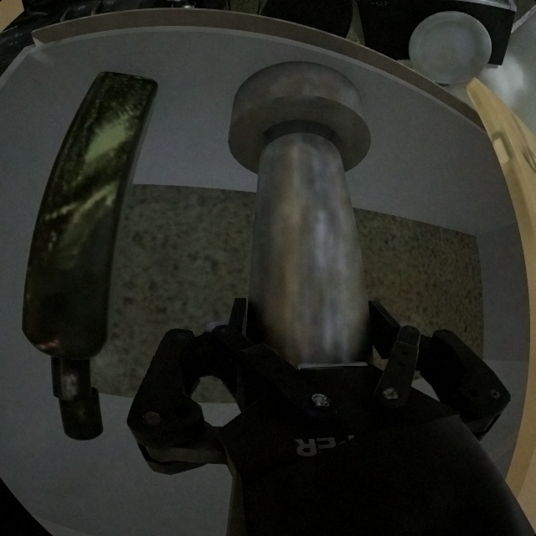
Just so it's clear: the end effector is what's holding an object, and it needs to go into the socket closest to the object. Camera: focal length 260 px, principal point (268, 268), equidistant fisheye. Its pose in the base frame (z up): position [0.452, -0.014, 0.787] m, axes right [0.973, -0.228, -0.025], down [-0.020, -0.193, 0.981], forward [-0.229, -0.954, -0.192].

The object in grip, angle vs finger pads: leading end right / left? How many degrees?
left, 1°

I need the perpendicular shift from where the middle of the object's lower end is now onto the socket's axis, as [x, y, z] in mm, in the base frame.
[0.4, 3.7, 0.0]

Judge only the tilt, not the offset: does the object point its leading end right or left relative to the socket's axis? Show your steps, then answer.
Leading end at (300, 163)
50 mm back along its center line: (303, 210)
If it were straight, that would be at (301, 216)
The difference has a component of 2.0 px right
At about 1.3 px/mm, that's 2.0 / 1.3 = 1.5 mm
Its tail end leans asin(1.5 / 50) = 2° that way, so its leading end points left
Answer: left

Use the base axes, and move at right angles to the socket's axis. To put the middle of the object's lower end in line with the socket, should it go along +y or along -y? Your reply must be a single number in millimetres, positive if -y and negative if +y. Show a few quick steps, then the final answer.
Move right ≈ 0.1 mm, along [0.99, -0.10, 0.00]
Move to the far side ≈ -3.7 mm, along [-0.10, -0.99, 0.00]
y: 0.1 × -0.1 + -3.7 × -0.99 = 3.7 mm
Answer: -3.7

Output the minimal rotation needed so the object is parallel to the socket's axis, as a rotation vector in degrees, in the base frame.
[11, -3, 0]

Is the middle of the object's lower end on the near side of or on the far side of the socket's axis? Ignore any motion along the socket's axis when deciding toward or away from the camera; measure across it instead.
far side

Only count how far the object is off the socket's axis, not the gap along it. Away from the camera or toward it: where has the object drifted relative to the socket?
Away from it

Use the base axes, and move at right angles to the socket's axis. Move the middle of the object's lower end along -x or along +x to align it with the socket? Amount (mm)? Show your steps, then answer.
Move right ≈ 0.1 mm, along [0.99, -0.10, 0.00]
Move to the far side ≈ -3.7 mm, along [-0.10, -0.99, 0.00]
x: 0.1 × 0.99 + -3.7 × -0.1 = 0.5 mm
Answer: +x, 0.5 mm

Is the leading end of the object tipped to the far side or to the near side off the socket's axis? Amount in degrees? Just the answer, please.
far side, 11°

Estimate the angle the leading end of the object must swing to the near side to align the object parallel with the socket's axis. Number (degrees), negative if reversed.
+11
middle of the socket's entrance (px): (299, 147)
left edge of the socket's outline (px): (257, 149)
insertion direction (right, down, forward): [0.03, -0.98, 0.19]
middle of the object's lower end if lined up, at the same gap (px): (300, 161)
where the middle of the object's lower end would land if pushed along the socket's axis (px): (299, 150)
